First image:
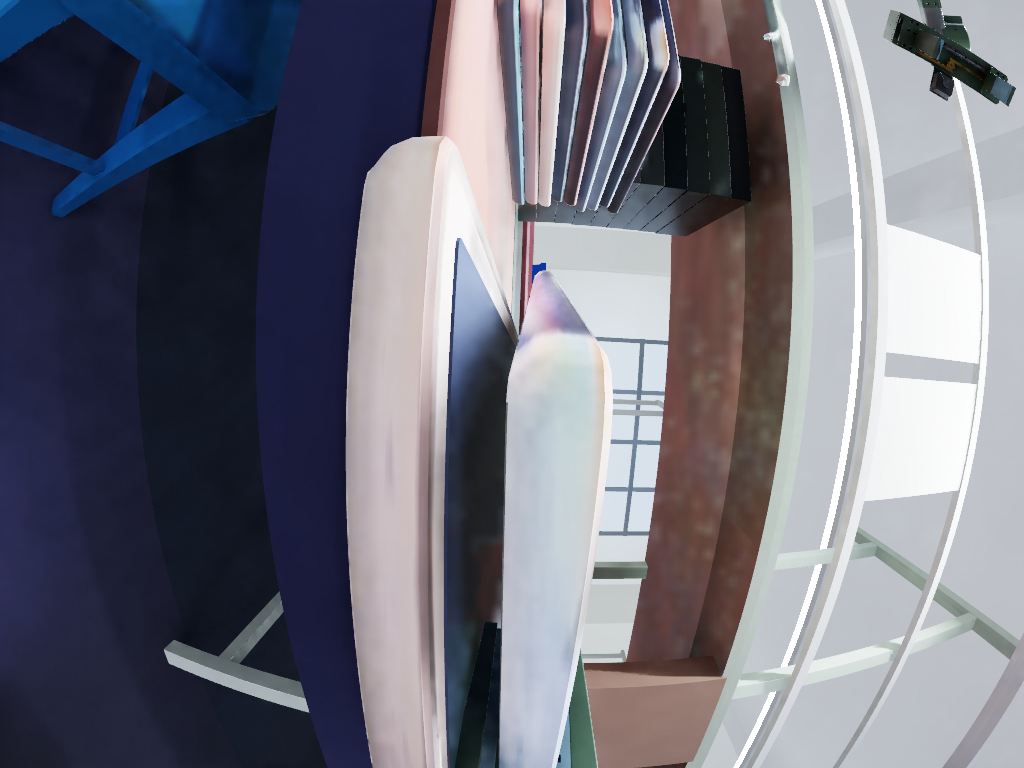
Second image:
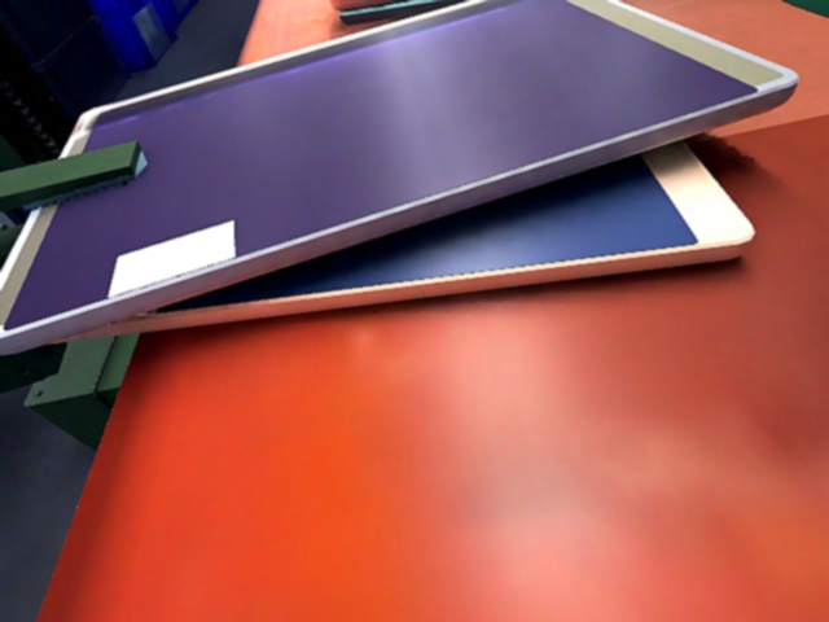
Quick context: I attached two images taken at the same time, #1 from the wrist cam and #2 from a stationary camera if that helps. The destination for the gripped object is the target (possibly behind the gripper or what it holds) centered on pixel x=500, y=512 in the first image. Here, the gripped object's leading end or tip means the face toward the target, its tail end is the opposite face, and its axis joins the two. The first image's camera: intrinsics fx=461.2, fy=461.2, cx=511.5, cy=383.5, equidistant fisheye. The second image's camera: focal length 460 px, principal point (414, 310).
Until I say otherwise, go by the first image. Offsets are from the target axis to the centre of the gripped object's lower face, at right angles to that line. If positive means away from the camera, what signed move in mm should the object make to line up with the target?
-10.9 mm
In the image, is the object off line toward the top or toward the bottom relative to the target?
Toward the top
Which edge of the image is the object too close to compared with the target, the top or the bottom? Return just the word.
top
